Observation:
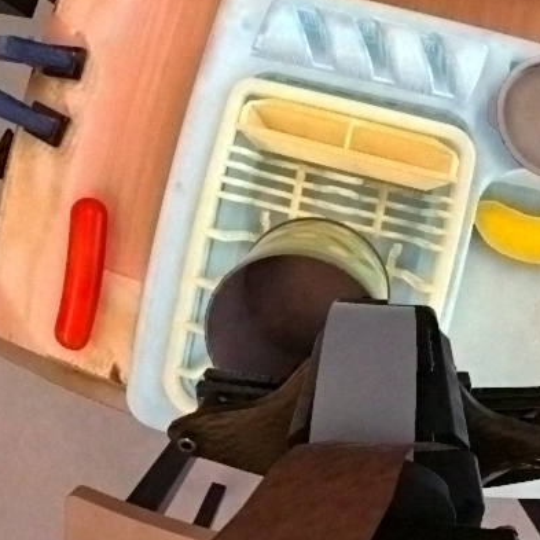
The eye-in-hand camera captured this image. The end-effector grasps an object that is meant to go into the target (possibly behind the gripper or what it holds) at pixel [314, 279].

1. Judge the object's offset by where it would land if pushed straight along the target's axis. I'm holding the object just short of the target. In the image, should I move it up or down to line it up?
up
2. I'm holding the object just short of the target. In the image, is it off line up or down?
down
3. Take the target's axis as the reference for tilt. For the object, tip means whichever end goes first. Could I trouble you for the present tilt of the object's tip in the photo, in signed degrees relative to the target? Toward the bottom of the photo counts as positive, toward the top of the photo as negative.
-9°
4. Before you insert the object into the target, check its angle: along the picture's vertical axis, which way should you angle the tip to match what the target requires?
Down
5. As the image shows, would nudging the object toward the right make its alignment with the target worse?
Yes
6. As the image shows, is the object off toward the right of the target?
Yes
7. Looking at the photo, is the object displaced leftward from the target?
No
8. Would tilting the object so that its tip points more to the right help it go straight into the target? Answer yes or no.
no
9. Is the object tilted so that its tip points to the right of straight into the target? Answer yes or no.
yes
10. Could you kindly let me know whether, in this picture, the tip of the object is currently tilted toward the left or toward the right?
The tip is tilted toward the right.
